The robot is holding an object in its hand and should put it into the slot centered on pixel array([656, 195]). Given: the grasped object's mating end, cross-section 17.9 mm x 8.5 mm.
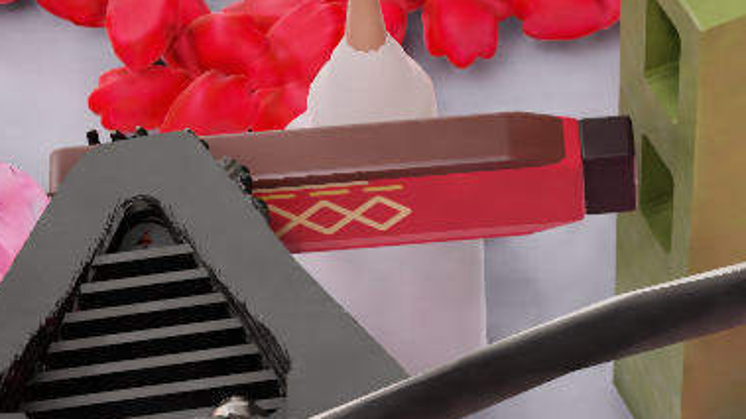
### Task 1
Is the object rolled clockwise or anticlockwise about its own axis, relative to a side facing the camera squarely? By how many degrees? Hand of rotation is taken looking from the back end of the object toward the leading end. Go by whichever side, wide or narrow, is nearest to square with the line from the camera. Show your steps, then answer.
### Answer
Across its leading end, its midline runs from [632, 141] to [637, 184]
Square to the camera, that would run from [632, 136] to [636, 189]
So it's rolled about 35° anticlockwise
=> Anticlockwise, 35°
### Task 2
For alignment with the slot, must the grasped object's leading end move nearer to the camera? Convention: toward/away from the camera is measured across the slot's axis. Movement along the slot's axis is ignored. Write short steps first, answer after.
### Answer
Leading end at [634, 163], slot at [656, 195]
Gap along the axis ≈ 4.9 mm
Pushed straight in, it lands at [667, 150]
Its miss has a component of 26.8 px nearer to the camera
Scale that way ≈ 2.23 px/mm
Offset = 26.8 / 2.23 = 12.0 mm
=> No
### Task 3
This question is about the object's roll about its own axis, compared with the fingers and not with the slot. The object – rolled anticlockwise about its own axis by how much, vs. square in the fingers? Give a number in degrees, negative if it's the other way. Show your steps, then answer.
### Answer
Across its leading end, its midline runs from [632, 141] to [637, 184]
Square in the fingers, that would run from [632, 144] to [636, 182]
So it's rolled about 9° clockwise
=> -9
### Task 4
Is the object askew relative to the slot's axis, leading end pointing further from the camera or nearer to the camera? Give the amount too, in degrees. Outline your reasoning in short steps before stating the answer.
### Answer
If it were straight, the object would be seen about 73° from end-on
It's seen about 88° from end-on
Its back end leans 88 - 73 = 15° further from the camera, so its leading end points nearer to the camera
=> Nearer, 15°
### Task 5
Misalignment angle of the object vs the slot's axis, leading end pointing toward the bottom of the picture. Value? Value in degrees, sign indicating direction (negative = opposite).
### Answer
17
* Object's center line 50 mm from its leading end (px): [259, 193]
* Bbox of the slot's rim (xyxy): [639, 129, 674, 260]
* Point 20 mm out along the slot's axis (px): [525, 247]
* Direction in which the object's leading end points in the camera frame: [1.00, -0.08, -0.01]
